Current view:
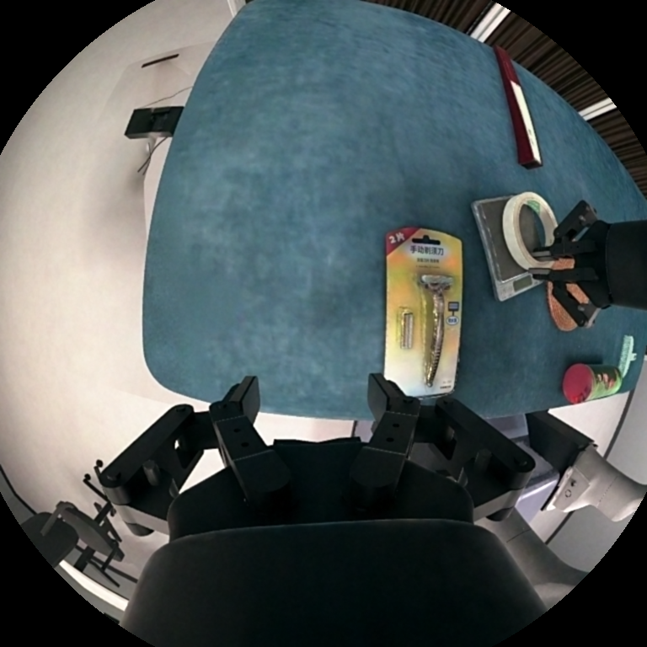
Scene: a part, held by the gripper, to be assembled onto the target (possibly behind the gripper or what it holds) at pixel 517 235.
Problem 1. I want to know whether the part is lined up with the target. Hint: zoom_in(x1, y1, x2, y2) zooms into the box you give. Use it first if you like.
zoom_in(390, 170, 550, 330)
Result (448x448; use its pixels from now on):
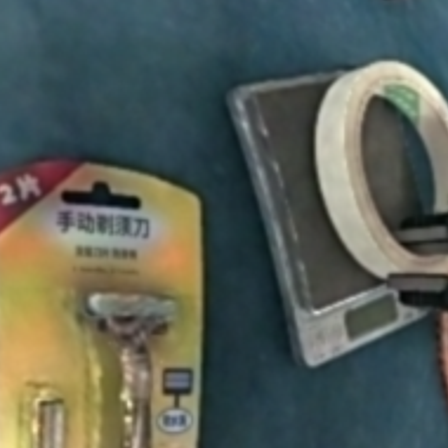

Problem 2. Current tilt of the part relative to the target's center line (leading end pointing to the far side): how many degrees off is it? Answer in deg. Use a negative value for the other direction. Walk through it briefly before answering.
Leading end at (387, 174)
10 mm back along its center line: (401, 171)
If it were straight, that would be at (402, 171)
The difference has a component of 0.5 px to the near side
At about 1.19 px/mm, that's 0.5 / 1.19 = 0.4 mm
Its tail end leans asin(0.4 / 10) = 2° that way, so its leading end points to the far side
=> 2

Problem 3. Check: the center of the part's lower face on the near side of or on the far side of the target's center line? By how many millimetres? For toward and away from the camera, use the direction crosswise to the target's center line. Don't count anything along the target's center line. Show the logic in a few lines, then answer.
Leading end at (387, 174), target at (357, 183)
Gap along the axis ≈ 5.2 mm
Pushed straight on, it lands at (379, 175)
Its miss has a component of 23.8 px to the far side
Scale that way ≈ 1.25 px/mm
Offset = 23.8 / 1.25 = 19.0 mm
=> Far side, 19.0 mm
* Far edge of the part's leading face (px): (443, 164)
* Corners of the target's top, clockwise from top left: (250, 90), (385, 71), (436, 266), (312, 317)
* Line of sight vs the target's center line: 49°
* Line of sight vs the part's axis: 49°
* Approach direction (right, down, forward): [-0.06, -0.15, 0.99]
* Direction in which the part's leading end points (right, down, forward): [-0.02, -0.17, 0.99]
